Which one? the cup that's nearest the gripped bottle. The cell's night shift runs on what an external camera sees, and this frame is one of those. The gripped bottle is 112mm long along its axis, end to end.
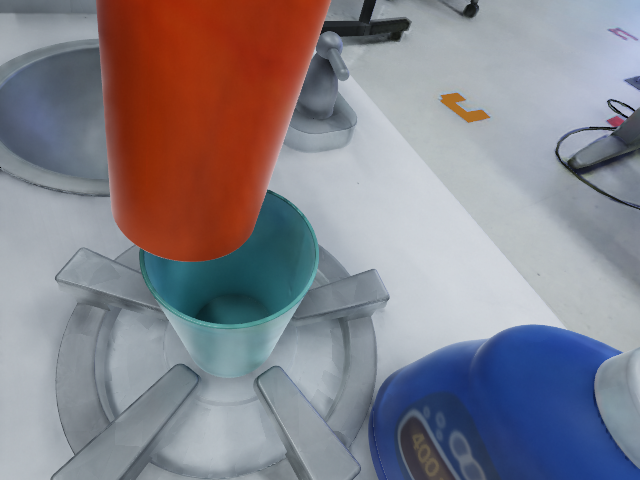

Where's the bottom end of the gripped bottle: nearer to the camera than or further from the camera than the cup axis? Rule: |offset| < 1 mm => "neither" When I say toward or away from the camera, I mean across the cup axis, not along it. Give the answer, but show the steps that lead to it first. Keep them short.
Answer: Bottom at (188, 209), cup at (234, 245)
Gap along the axis ≈ 9.0 mm
Pushed straight in, it lands at (191, 229)
Its miss has a component of 17.8 px further from the camera
Scale that way ≈ 2.89 px/mm
Offset = 17.8 / 2.89 = 6.2 mm
So: Further
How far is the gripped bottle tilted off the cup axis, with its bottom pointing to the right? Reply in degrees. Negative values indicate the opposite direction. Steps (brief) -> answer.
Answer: Bottom at (188, 209)
30 mm back along its center line: (202, 109)
If it were straight, that would be at (175, 109)
The difference has a component of 27.2 px to the right
At about 5.35 px/mm, that's 27.2 / 5.35 = 5.1 mm
Its top leans asin(5.1 / 30) = 10° that way, so its bottom points to the left
So: -10
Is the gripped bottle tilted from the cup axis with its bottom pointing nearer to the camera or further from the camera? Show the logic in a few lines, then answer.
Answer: If it were straight, the gripped bottle would be seen about 40° from end-on
It's seen about 43° from end-on
Its top leans 43 - 40 = 3° further from the camera, so its bottom points nearer to the camera
So: Nearer
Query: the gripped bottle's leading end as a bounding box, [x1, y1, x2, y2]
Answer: [111, 163, 254, 264]
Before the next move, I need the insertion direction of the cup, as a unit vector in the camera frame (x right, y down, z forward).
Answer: [-0.20, 0.58, 0.79]
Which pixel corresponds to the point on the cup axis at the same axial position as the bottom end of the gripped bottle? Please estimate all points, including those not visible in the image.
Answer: (235, 225)
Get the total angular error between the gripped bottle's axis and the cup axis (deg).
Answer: 10 deg
